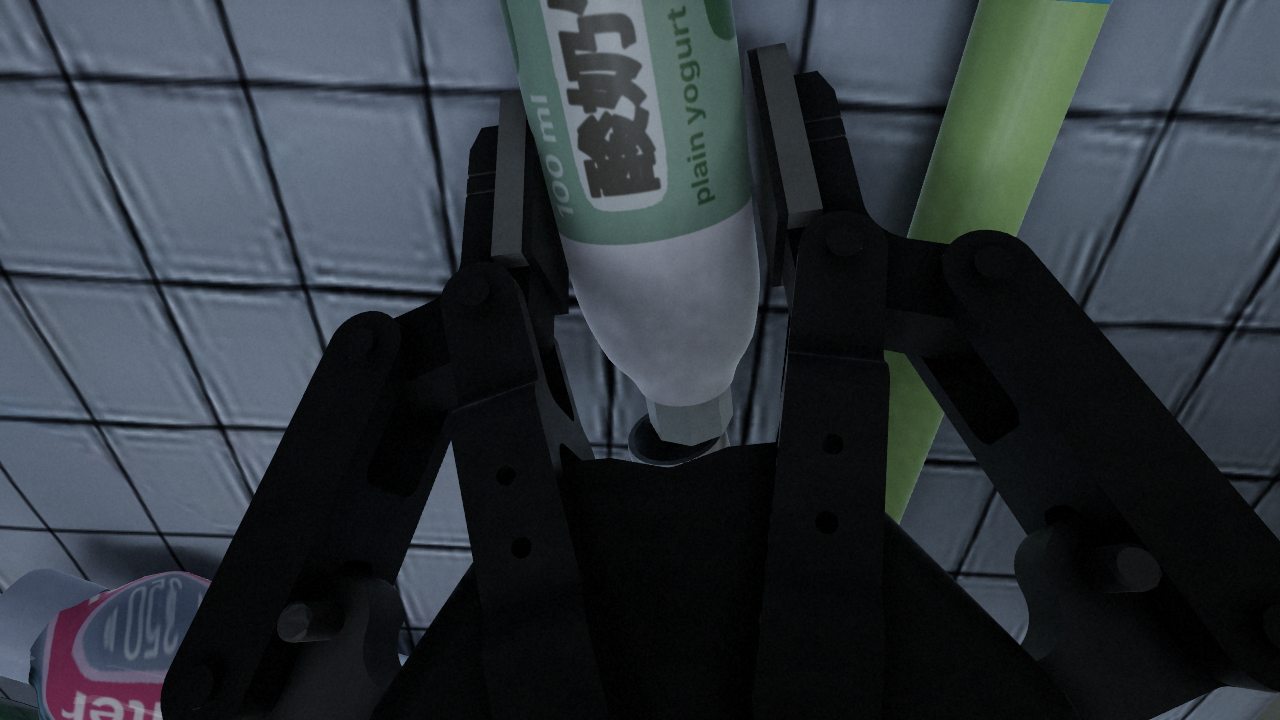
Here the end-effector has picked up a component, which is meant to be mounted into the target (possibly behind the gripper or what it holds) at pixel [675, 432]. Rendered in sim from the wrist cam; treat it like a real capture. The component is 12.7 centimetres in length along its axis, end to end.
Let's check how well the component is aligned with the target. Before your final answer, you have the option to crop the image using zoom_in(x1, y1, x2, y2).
zoom_in(440, 110, 850, 520)
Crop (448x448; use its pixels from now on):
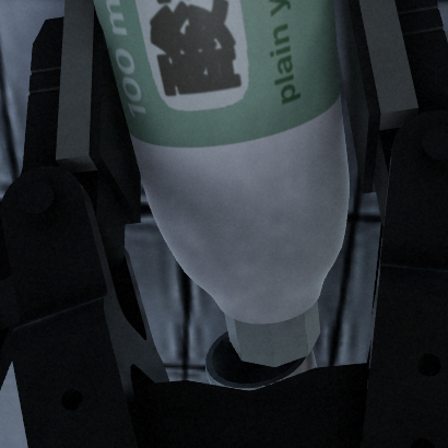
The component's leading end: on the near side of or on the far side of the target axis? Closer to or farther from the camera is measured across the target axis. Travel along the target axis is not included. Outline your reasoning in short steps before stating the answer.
Leading end at (274, 337), target at (257, 351)
Gap along the axis ≈ 5.1 mm
Pushed straight in, it lands at (279, 354)
Its miss has a component of 9.0 px to the near side
Scale that way ≈ 2.73 px/mm
Offset = 9.0 / 2.73 = 3.3 mm
So: Near side
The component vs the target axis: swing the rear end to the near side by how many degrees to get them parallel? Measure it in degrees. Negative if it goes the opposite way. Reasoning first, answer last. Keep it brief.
Leading end at (274, 337)
50 mm back along its center line: (238, 123)
If it were straight, that would be at (214, 126)
The difference has a component of 3.3 px to the near side
At about 1.77 px/mm, that's 3.3 / 1.77 = 1.9 mm
Its rear end leans asin(1.9 / 50) = 2° that way, so its leading end points to the far side
So: -2
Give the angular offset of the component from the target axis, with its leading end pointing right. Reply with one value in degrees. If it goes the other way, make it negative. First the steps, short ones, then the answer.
Leading end at (274, 337)
50 mm back along its center line: (238, 123)
If it were straight, that would be at (214, 126)
The difference has a component of 24.0 px right
At about 5.5 px/mm, that's 24.0 / 5.5 = 4.4 mm
Its rear end leans asin(4.4 / 50) = 5° that way, so its leading end points left
So: -5
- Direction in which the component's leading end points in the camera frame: [0.18, 0.83, 0.54]
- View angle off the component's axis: 51°
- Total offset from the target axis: 5.8 mm
